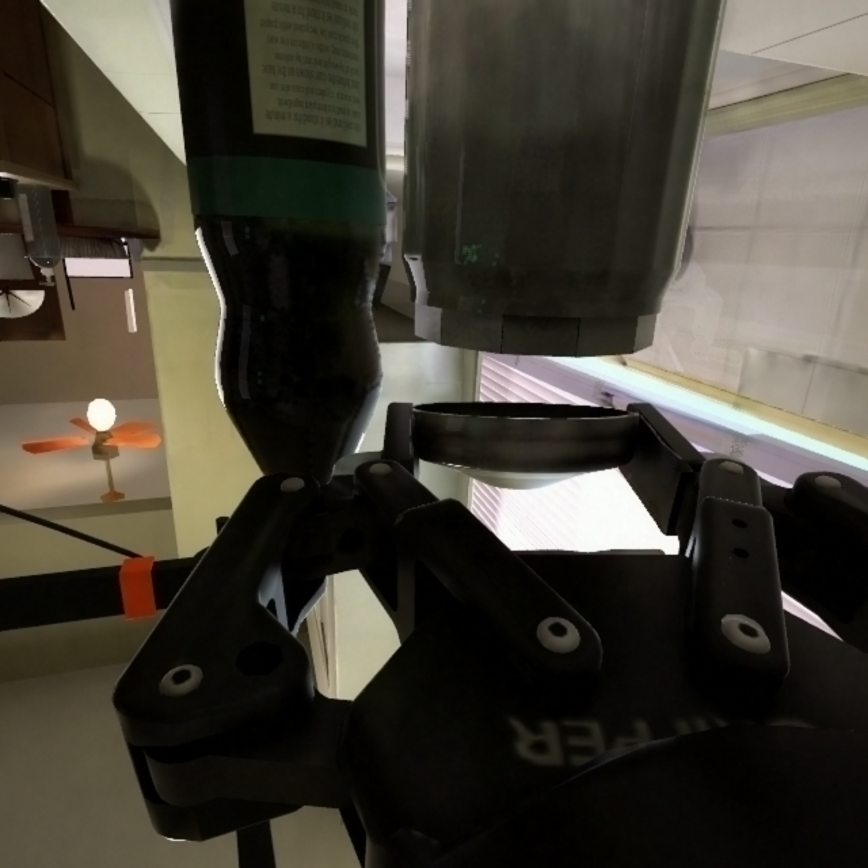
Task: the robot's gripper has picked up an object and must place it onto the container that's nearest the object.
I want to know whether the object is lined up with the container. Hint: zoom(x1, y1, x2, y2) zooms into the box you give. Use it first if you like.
zoom(260, 240, 710, 690)
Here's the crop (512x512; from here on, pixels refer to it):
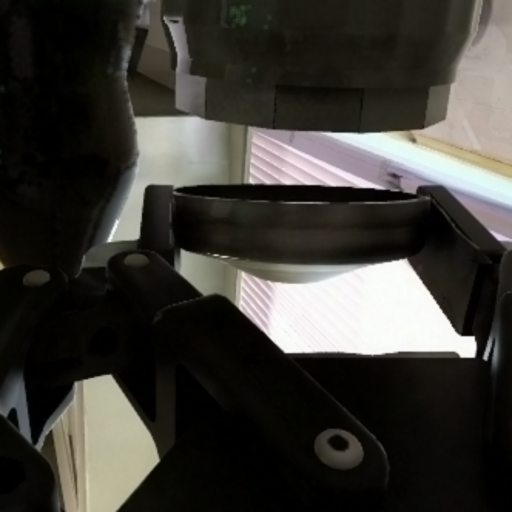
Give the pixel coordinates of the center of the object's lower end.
x=293, y=191
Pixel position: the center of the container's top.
x=305, y=109
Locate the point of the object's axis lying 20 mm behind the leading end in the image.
x=291, y=267
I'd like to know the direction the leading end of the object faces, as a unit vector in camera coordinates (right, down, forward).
[0.02, -0.99, -0.12]
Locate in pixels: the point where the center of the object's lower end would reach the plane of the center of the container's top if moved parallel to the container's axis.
x=301, y=103
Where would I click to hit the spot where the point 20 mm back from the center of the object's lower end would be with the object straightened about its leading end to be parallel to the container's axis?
x=287, y=262
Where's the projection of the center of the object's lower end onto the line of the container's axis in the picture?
x=296, y=203
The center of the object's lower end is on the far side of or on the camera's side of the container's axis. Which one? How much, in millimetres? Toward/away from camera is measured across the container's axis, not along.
Unclear from this view: somewhere between 8 mm to the far side and 18 mm to the far side. I'd look again from closer, or from another side.
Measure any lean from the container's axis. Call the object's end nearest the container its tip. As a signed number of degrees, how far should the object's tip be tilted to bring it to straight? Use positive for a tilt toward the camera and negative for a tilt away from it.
+12.0°
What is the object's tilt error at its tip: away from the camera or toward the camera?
The tip is off by 12.0° away from the camera.
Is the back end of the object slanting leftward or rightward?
It slants rightward.
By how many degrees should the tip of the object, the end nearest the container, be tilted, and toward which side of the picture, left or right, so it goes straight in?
3.3° to the right
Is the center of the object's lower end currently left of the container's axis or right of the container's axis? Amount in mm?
Left, 1 mm
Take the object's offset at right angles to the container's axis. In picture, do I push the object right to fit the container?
Yes
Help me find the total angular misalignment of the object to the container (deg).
12.4°
